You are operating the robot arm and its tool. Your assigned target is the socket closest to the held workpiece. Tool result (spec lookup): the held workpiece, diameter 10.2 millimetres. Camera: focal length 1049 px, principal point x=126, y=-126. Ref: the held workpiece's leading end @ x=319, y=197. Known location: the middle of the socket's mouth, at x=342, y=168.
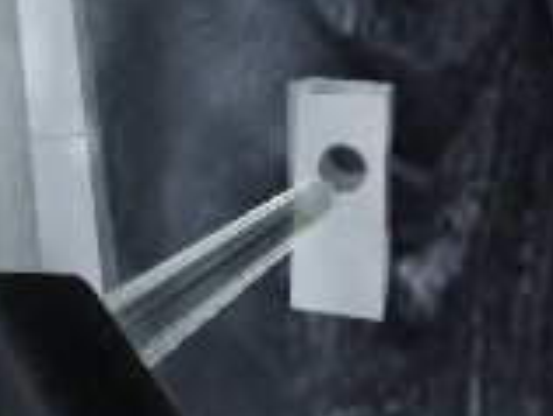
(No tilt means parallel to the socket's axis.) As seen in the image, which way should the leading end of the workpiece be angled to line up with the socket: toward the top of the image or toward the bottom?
top

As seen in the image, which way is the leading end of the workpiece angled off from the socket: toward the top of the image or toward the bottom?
bottom

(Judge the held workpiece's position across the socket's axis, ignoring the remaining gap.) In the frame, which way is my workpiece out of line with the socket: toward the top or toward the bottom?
bottom

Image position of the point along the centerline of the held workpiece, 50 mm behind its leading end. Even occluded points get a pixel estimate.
x=274, y=228

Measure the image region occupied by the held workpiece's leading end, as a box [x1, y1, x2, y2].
[298, 176, 339, 219]

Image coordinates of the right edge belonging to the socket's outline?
x=366, y=169

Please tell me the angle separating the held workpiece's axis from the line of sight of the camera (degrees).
13 degrees

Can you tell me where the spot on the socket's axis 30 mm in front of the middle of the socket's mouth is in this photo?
x=330, y=191

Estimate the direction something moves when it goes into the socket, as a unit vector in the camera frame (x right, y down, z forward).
[0.29, 0.09, 0.95]

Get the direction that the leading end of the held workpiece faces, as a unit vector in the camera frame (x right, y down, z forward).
[0.35, 0.16, 0.92]

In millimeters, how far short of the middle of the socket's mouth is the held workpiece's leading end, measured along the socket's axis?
Can't tell exactly from nearly end-on: about 0 to 24 mm. A side view would help.

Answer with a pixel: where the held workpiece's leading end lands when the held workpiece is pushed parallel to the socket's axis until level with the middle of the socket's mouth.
x=323, y=189

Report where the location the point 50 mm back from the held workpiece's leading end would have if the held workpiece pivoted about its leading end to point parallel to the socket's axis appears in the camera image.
x=291, y=247

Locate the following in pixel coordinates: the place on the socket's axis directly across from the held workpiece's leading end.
x=338, y=175
